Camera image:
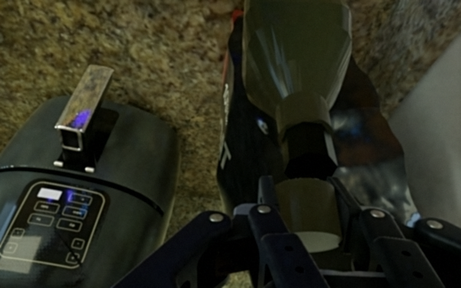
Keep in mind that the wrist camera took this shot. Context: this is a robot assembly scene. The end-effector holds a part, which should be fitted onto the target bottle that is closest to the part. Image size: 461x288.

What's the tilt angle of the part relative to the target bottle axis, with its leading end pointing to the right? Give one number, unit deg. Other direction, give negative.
1
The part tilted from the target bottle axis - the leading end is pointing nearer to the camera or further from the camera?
Nearer
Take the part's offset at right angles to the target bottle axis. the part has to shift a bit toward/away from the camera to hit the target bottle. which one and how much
toward, 5 mm
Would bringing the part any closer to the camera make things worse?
No
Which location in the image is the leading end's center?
[301, 192]
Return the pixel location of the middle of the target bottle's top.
[310, 169]
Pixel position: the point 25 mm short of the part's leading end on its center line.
[306, 242]
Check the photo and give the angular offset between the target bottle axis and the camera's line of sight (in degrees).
52 degrees
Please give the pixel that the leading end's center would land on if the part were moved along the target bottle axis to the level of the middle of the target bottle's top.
[299, 177]
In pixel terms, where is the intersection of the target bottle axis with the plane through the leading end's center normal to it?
[312, 184]
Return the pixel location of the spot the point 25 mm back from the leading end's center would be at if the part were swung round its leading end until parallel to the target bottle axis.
[306, 238]
